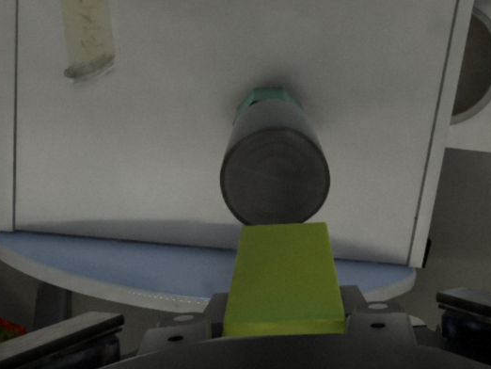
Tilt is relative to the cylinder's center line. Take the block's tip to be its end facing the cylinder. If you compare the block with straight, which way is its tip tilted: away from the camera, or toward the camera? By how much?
Away from the camera, 2 degrees

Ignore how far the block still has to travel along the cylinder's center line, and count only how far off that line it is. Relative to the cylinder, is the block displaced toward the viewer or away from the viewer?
Away from the viewer

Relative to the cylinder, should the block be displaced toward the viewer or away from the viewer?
Toward the viewer

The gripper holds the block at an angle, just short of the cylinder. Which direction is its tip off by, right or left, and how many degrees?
Right, 2 degrees

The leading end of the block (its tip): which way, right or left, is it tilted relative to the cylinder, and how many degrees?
Right, 2°

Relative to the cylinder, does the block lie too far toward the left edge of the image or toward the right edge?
It lies too far toward the right edge.

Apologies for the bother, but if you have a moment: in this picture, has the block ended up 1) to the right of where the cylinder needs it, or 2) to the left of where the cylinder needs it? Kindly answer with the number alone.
1

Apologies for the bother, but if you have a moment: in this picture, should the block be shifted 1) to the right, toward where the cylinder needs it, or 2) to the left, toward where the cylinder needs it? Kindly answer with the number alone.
2
